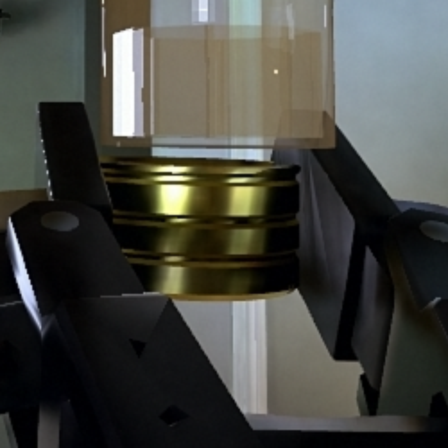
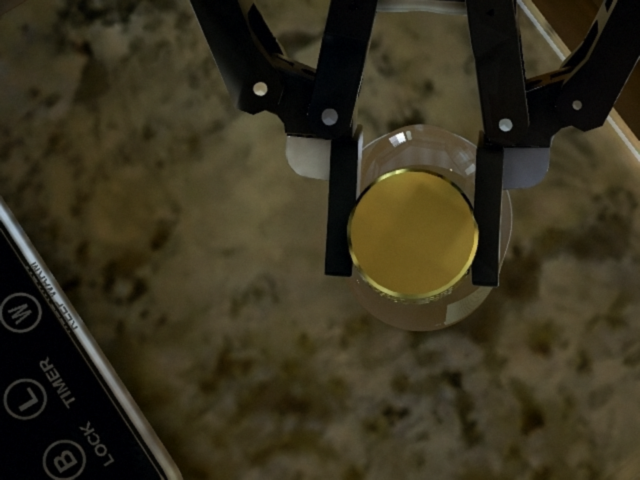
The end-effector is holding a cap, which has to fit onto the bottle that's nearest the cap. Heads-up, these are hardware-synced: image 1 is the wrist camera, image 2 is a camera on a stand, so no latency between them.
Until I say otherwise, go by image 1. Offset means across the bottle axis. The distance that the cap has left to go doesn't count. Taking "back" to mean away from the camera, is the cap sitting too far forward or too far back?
too far back
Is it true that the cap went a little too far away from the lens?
Yes
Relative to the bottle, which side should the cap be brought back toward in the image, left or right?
Right
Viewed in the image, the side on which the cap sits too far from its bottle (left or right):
Left
